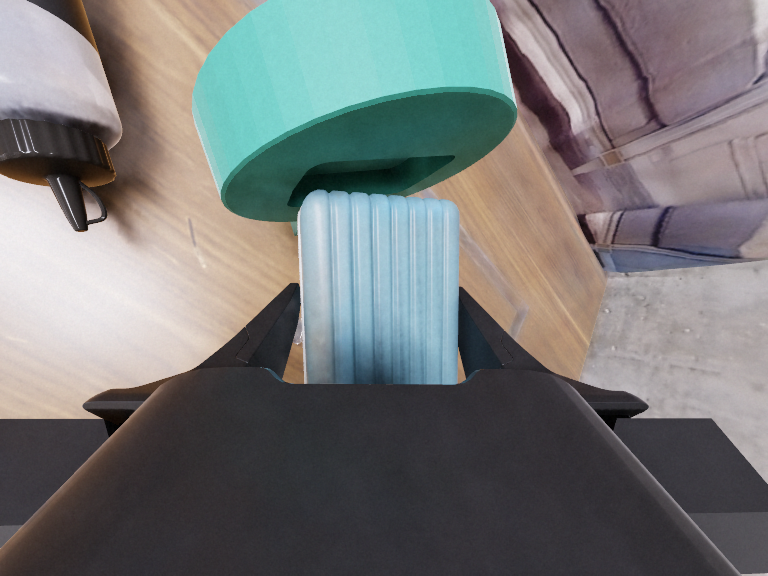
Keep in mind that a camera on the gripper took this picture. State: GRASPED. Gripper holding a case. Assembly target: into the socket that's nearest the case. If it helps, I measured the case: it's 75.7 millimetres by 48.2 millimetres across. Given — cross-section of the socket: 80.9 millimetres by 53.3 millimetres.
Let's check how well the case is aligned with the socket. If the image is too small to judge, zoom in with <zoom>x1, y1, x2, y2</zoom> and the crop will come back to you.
<zoom>240, 80, 600, 440</zoom>
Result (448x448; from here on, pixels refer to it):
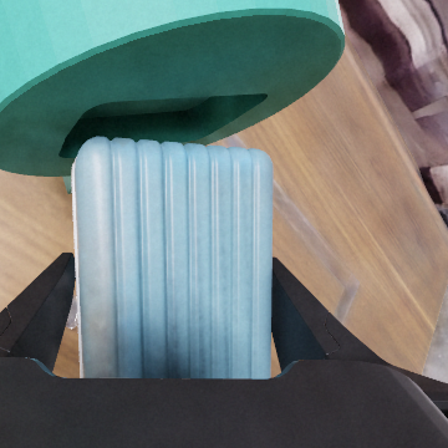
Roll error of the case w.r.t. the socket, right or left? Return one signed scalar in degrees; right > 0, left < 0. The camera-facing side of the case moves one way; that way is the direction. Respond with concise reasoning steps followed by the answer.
Across its leading end, its midline runs from (86, 145) to (237, 156)
Matched to the socket, that would run from (90, 141) to (228, 159)
So it's rolled about 12° left
Answer: -12
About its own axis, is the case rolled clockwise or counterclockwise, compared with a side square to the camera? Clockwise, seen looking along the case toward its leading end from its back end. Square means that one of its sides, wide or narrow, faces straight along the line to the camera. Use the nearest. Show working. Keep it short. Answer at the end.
Across its leading end, its midline runs from (86, 145) to (237, 156)
Square to the camera, that would run from (89, 151) to (246, 150)
So it's rolled about 18° clockwise
Answer: Clockwise
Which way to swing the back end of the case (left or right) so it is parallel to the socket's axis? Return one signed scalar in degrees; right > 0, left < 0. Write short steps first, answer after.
Leading end at (168, 151)
50 mm back along its center line: (170, 273)
If it were straight, that would be at (200, 268)
The difference has a component of 30.2 px left
At about 2.36 px/mm, that's 30.2 / 2.36 = 12.8 mm
Its back end leans asin(12.8 / 50) = 15° that way, so its leading end points right
Answer: 15
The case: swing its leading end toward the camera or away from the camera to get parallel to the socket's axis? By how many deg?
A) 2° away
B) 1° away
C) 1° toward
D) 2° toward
D
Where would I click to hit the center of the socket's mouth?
(163, 127)
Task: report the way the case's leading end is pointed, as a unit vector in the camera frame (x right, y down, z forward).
[-0.01, -1.00, -0.09]
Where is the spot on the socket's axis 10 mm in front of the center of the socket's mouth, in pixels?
(169, 151)
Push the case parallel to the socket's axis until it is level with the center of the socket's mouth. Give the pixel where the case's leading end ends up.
(161, 125)
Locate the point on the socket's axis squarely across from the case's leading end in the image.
(170, 152)
